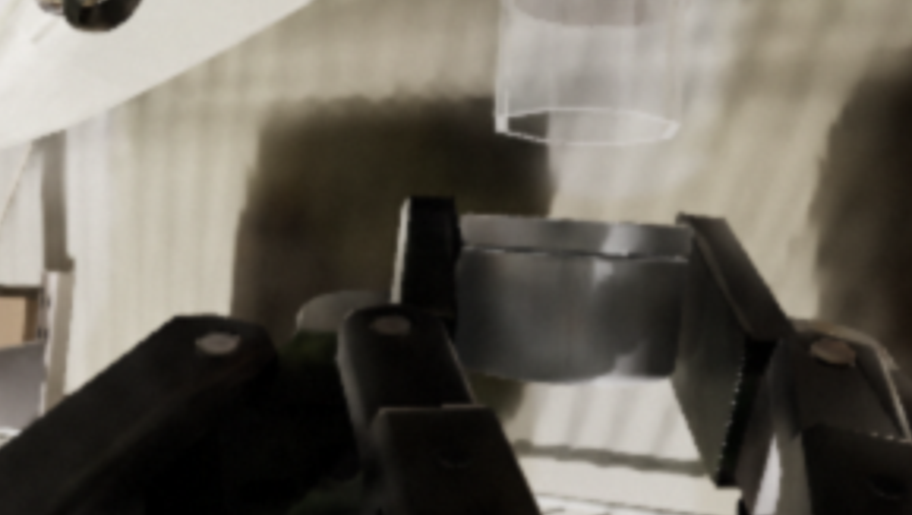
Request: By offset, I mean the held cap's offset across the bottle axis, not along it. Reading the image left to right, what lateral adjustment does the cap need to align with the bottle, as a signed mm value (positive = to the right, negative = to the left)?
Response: +1 mm
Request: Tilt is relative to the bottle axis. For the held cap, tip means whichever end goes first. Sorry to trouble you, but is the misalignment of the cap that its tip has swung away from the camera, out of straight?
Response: No
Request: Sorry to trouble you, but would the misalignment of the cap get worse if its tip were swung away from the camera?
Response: No
